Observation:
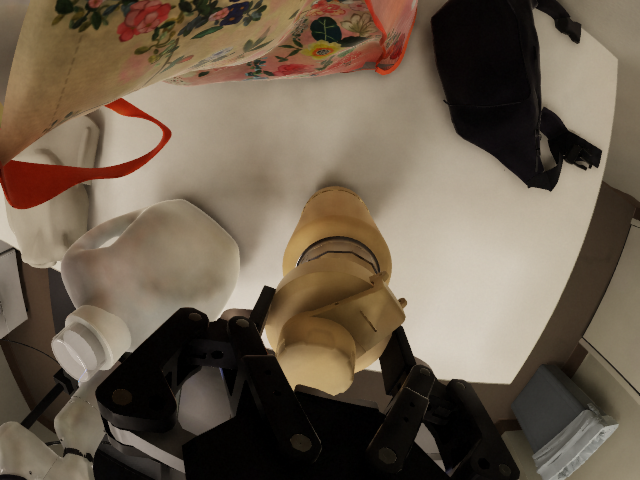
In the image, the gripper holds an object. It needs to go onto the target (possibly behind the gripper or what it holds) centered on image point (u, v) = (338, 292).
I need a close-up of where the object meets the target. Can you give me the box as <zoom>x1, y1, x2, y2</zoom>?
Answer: <zoom>240, 160, 440, 360</zoom>
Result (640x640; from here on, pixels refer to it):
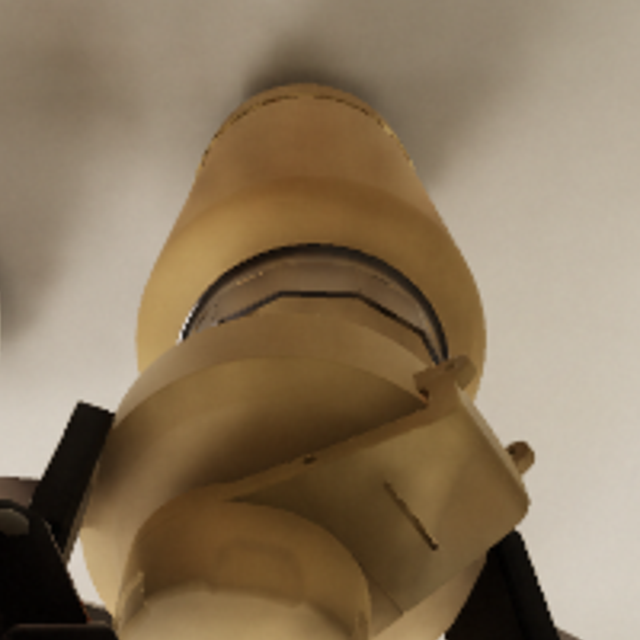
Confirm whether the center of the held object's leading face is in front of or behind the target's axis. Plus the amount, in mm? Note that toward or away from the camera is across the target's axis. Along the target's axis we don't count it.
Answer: 3.7 mm in front
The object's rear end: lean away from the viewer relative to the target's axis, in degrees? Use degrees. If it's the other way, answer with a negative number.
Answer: -1
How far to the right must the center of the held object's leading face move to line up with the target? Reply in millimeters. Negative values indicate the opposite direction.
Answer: +5.4
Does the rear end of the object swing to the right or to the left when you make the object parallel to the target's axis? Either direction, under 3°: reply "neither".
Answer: neither
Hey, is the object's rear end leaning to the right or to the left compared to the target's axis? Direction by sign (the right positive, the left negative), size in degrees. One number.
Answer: -1
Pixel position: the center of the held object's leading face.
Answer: x=287, y=486
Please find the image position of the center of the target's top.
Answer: x=314, y=424
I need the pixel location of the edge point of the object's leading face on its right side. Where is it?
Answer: x=474, y=484
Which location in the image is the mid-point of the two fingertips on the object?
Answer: x=285, y=496
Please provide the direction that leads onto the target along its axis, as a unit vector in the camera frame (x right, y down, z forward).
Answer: [0.04, -0.29, 0.95]
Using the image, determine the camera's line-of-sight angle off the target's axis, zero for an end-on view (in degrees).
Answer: 27
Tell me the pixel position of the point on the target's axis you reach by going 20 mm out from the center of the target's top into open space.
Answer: x=315, y=470
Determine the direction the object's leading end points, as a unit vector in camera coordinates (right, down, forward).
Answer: [0.06, -0.28, 0.96]
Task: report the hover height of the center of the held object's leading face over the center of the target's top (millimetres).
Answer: 32.4
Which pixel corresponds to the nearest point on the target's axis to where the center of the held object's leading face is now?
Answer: x=316, y=503
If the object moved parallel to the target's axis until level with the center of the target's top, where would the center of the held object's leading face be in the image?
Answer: x=288, y=409
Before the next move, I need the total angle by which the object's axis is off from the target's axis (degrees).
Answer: 2
